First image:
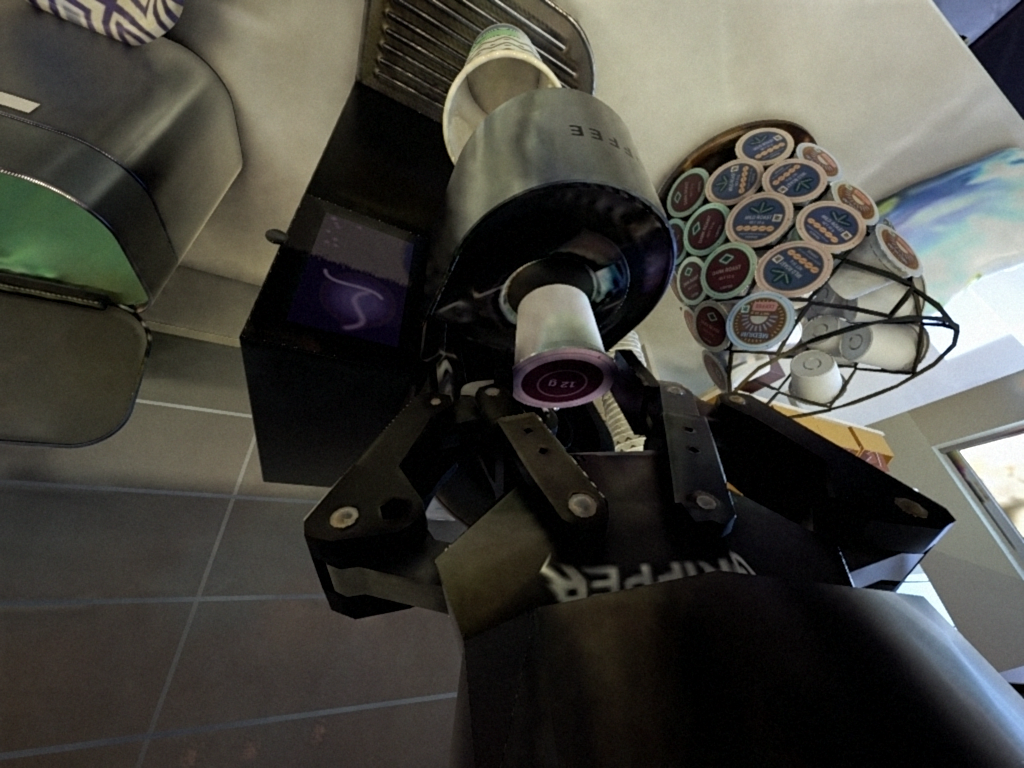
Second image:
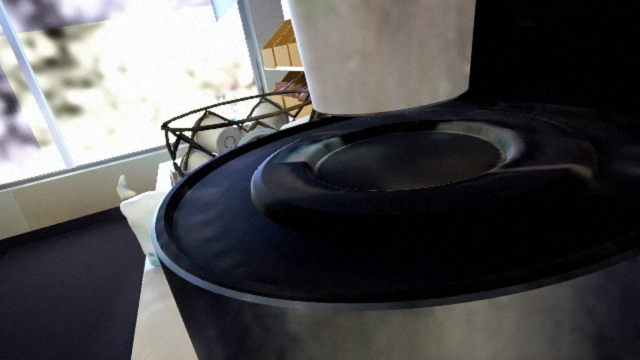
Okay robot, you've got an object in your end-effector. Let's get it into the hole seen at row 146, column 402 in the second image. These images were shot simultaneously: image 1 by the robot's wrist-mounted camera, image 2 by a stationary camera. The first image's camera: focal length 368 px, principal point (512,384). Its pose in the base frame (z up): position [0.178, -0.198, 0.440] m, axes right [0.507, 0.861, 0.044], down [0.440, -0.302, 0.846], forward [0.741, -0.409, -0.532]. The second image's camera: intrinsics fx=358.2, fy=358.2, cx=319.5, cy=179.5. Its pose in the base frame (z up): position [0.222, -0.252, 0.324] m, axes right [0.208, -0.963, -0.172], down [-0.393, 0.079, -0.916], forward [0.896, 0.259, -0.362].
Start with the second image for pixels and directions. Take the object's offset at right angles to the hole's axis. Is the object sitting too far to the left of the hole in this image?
Yes
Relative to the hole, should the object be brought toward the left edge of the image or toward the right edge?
It should be brought toward the right edge.
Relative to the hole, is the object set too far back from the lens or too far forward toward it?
Too far forward toward the lens, 5 mm.
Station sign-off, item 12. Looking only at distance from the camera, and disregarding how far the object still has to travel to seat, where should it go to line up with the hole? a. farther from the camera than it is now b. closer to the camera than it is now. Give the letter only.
a
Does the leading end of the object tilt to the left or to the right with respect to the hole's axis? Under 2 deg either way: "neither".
neither
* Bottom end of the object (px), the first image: (553,310)
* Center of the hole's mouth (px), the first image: (550,298)
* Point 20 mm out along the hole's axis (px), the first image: (554,325)
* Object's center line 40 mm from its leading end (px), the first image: (561,375)
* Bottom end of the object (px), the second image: (387,98)
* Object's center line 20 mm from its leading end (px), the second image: (379,10)
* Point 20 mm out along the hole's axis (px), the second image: (395,71)
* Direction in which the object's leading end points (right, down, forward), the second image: [0.16, 0.92, 0.36]
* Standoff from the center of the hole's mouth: 14 mm
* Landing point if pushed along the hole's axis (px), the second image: (393,153)
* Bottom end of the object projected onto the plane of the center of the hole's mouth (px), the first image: (550,290)
